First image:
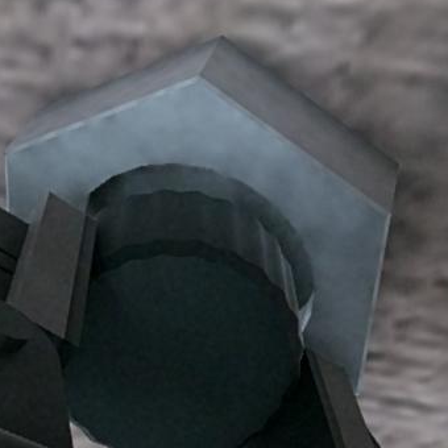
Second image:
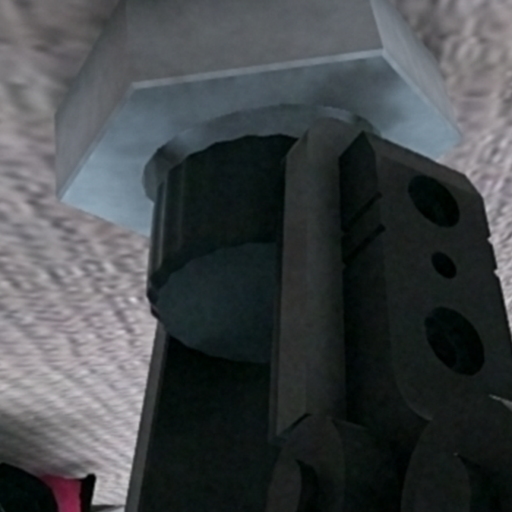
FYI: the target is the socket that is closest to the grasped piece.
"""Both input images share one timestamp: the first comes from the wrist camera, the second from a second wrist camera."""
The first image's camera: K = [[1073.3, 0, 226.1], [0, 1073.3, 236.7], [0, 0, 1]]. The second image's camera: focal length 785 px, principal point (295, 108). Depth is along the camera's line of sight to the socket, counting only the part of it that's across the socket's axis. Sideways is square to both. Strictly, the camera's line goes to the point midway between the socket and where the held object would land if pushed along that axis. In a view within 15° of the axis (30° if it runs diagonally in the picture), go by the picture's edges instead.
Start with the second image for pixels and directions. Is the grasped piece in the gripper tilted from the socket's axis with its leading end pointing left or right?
Right
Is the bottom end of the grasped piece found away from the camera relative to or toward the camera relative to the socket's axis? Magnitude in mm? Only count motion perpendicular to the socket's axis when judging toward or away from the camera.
Away, 0.1 mm
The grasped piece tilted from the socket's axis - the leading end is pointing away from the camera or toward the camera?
Away
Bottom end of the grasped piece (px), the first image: (173, 301)
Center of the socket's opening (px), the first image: (186, 278)
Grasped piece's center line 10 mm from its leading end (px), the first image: (173, 340)
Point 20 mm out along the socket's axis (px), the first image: (146, 369)
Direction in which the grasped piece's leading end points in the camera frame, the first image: [-0.04, -0.42, 0.91]
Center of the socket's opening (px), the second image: (265, 170)
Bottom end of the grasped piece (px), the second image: (268, 211)
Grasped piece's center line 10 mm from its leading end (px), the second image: (269, 273)
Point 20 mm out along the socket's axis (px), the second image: (288, 306)
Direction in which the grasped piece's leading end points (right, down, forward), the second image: [-0.04, -0.70, 0.71]
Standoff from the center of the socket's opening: 6.3 mm
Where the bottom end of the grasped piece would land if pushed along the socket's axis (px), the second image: (261, 171)
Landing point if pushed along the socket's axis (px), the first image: (185, 275)
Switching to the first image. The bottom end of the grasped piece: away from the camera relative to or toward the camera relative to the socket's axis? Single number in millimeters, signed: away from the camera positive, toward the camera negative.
-0.4
